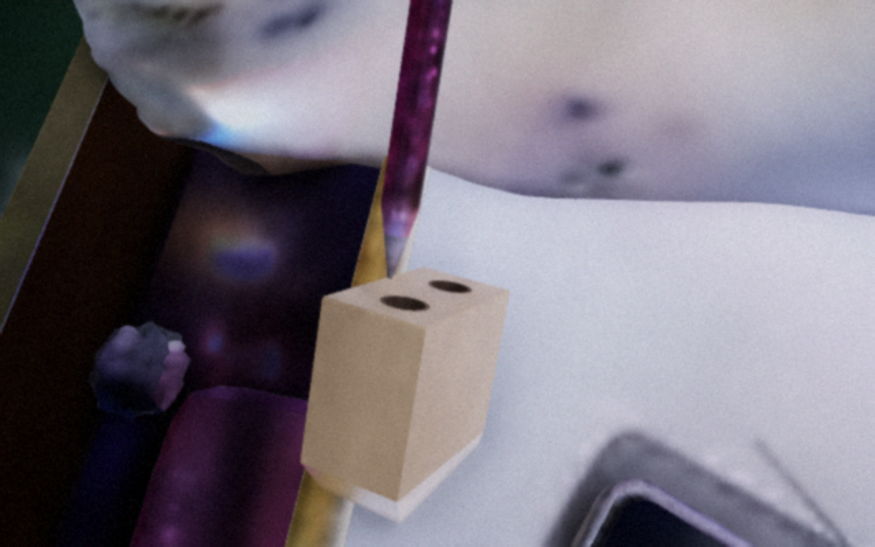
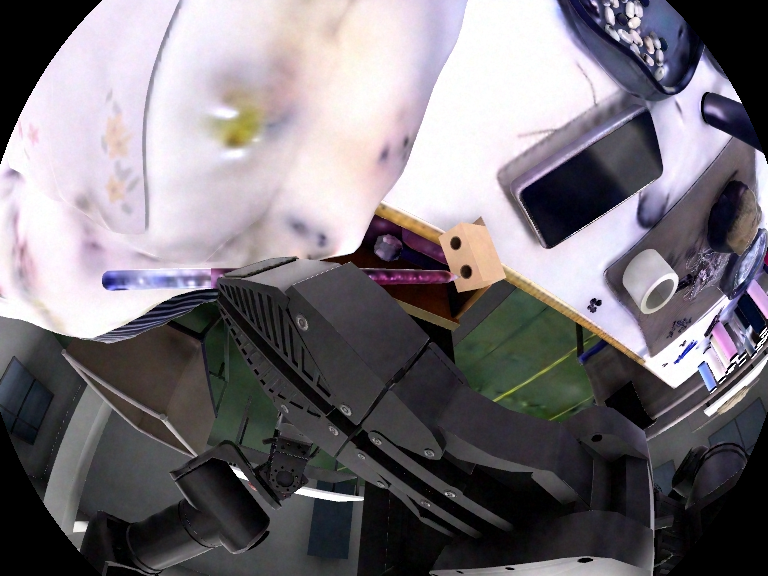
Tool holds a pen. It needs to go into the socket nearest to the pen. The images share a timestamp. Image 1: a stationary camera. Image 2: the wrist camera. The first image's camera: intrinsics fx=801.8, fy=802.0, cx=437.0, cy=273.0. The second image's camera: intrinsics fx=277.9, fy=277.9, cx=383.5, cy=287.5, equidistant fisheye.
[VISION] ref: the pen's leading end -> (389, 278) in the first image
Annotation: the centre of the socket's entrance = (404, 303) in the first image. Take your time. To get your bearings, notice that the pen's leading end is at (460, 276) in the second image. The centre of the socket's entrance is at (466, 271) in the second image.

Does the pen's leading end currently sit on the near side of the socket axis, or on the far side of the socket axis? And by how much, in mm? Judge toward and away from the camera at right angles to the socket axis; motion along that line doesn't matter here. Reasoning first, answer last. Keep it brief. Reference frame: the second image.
The second image: leading end at (460, 276), socket at (466, 271)
The first image: leading end at (389, 278), socket at (404, 303)
Let g be the gap along the axis, d the offset away from the second image's camera, and s the offset downward in the second image
s ≈ 3.1 mm
In the second image it looks 4.6 mm out along the axis: 0.55 g + 0.83 d - 0.01 s = 4.6
In the first image it looks 4.5 mm out along the axis: 0.96 g + 0.18 d - 0.2 s = 4.5
Solving: g = 4.9 mm, d = 2.3 mm
Answer: 2.3 mm to the far side
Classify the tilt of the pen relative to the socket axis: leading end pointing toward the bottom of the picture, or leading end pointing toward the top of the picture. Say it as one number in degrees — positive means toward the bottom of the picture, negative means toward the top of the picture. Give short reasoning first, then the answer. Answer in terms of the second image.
Leading end at (460, 276)
50 mm back along its center line: (404, 276)
If it were straight, that would be at (409, 282)
The difference has a component of 6.4 px toward the top of the picture
At about 1.75 px/mm, that's 6.4 / 1.75 = 3.7 mm
Its rear end leans asin(3.7 / 50) = 4° that way, so its leading end points toward the bottom of the picture
Answer: 4
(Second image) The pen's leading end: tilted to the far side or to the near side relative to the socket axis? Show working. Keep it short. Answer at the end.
If it were straight, the pen would be seen about 35° from end-on
It's seen about 39° from end-on
Its rear end leans 39 - 35 = 4° to the far side, so its leading end points to the near side
Answer: near side
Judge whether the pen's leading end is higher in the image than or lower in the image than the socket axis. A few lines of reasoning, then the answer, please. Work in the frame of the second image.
Leading end at (460, 276), socket at (466, 271)
Gap along the axis ≈ 4.9 mm
Pushed straight in, it lands at (464, 276)
Its miss has a component of 4.4 px toward the bottom of the picture
Scale that way ≈ 1.42 px/mm
Offset = 4.4 / 1.42 = 3.1 mm
Answer: lower
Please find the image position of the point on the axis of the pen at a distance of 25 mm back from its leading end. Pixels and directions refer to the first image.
(408, 156)
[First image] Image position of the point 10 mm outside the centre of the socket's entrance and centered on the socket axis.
(412, 256)
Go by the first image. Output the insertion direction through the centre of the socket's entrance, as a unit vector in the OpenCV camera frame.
[-0.16, 0.96, 0.23]
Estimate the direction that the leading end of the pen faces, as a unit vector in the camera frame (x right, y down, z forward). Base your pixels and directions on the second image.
[0.82, -0.02, 0.57]
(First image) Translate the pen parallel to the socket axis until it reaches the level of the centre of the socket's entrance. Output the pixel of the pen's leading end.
(386, 301)
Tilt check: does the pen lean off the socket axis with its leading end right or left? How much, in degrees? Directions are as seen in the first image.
0 degrees
